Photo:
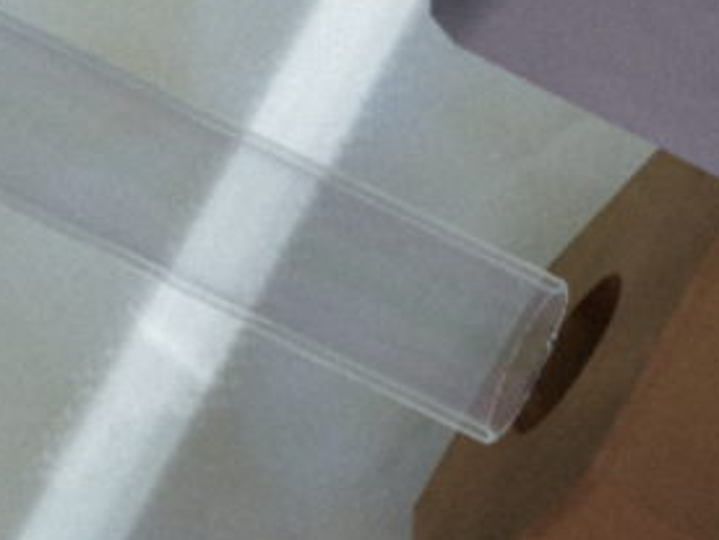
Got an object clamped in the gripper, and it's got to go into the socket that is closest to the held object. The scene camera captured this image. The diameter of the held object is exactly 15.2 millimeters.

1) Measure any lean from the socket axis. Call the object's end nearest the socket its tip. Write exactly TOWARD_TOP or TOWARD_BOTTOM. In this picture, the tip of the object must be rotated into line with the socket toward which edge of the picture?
TOWARD_BOTTOM
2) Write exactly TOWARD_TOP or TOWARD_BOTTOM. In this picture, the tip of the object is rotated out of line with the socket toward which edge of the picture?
TOWARD_TOP
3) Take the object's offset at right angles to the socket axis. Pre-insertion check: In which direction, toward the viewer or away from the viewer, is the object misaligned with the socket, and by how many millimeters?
Toward the viewer, 1.6 mm
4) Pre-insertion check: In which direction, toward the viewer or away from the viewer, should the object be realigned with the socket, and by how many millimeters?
Away from the viewer, 1.6 mm
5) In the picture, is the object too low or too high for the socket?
It's too low in the picture.
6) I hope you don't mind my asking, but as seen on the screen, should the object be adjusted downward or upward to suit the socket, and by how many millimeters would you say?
Upward, 2.5 mm
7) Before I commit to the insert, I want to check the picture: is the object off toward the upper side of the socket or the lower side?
It's off toward the lower side in the picture.
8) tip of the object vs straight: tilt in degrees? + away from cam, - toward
-1.7°
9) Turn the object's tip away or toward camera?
away
